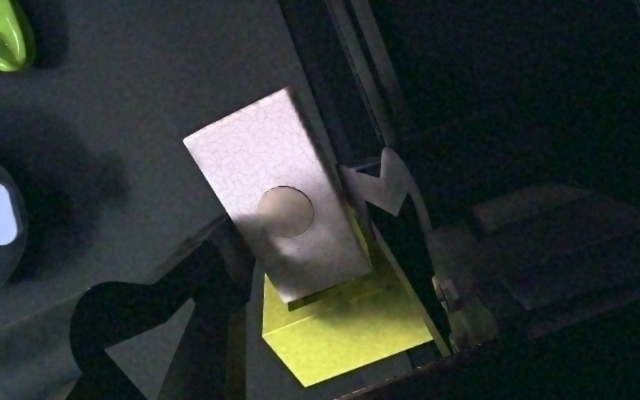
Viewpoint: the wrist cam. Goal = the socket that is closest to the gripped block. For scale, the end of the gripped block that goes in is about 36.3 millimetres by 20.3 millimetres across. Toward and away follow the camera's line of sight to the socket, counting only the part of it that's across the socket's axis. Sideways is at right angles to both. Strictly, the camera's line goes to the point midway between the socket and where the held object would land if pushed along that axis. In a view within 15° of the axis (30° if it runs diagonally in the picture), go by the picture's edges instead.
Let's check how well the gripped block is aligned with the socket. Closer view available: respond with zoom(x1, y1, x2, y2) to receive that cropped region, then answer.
zoom(190, 50, 540, 400)
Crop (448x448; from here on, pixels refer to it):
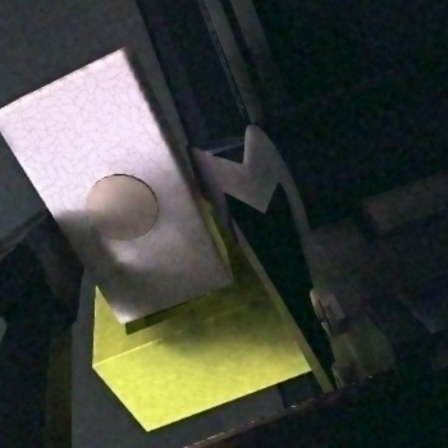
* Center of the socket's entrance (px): (177, 288)
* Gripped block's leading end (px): (176, 285)
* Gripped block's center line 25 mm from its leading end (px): (141, 220)
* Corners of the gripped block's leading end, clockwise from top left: (127, 285), (226, 248), (235, 285), (120, 326)
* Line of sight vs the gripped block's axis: 57.4°
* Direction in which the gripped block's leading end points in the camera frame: [0.42, 0.84, 0.35]
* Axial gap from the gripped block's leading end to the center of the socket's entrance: 3.3 mm
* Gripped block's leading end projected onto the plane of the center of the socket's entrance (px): (180, 292)
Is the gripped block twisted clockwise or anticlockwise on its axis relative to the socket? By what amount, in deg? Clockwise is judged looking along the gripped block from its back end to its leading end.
4.3° clockwise
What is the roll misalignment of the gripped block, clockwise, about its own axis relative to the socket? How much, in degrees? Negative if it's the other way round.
4.3
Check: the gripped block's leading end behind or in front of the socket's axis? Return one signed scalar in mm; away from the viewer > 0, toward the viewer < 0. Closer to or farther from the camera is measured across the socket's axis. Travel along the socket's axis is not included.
-2.2
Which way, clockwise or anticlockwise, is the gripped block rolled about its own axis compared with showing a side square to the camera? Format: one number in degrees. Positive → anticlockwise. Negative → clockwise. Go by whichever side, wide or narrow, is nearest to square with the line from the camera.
-16.1
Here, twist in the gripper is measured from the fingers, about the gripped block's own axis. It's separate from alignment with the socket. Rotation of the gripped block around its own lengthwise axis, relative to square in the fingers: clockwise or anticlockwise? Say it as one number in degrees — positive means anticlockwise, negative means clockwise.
-6.5
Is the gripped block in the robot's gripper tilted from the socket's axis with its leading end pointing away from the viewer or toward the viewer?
Toward
